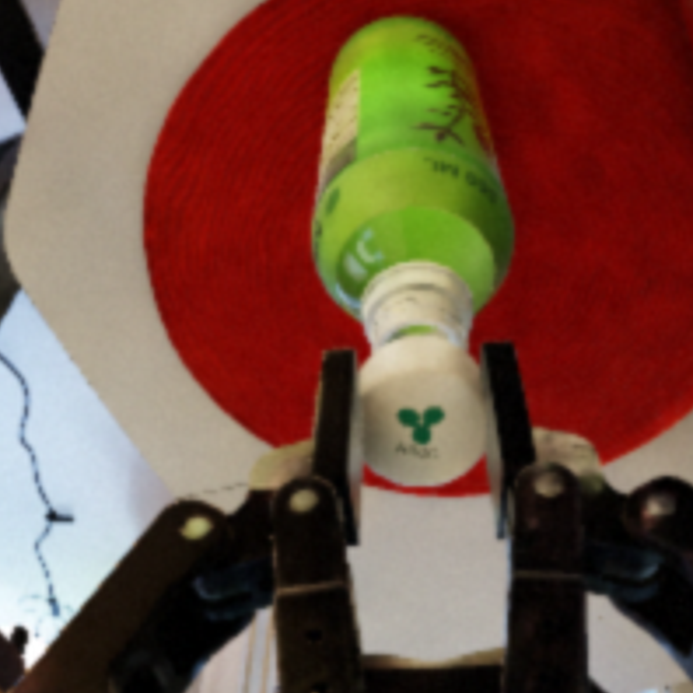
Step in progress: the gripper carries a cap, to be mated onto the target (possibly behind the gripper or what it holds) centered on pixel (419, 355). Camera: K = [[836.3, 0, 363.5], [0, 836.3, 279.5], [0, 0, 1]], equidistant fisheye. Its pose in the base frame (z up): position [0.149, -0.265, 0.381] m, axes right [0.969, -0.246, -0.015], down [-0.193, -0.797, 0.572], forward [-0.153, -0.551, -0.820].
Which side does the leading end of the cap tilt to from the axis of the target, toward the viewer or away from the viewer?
Away
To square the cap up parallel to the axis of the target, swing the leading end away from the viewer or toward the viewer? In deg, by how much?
15° toward
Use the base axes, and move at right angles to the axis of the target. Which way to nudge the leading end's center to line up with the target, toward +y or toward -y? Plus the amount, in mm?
15 mm -y
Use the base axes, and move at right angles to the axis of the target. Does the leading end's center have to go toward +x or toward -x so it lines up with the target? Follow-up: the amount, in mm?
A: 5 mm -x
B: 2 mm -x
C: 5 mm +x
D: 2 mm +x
B
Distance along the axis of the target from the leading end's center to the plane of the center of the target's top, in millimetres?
31 mm
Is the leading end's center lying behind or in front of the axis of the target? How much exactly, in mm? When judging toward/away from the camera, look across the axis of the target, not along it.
15 mm in front
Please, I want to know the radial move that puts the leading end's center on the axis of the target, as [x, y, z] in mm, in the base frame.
[-2.0, -14.6, 0.0]
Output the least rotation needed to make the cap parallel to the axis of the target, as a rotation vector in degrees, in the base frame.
[15, -2, 0]
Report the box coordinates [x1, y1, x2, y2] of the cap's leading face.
[354, 333, 485, 449]
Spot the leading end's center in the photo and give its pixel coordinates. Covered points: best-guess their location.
(420, 393)
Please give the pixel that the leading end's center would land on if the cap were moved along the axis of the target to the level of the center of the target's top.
(415, 312)
